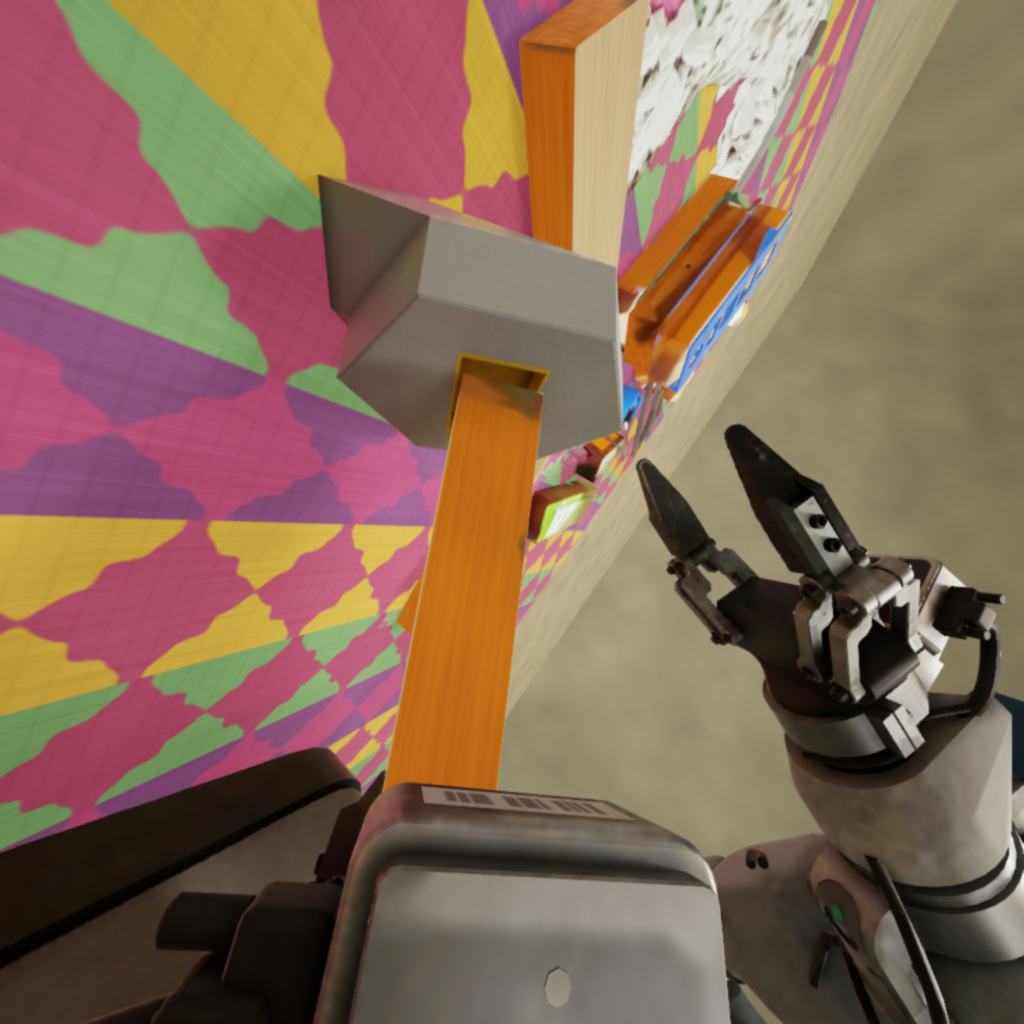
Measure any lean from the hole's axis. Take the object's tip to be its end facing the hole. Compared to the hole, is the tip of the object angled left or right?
Right.
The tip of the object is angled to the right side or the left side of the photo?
It is angled to the right side.
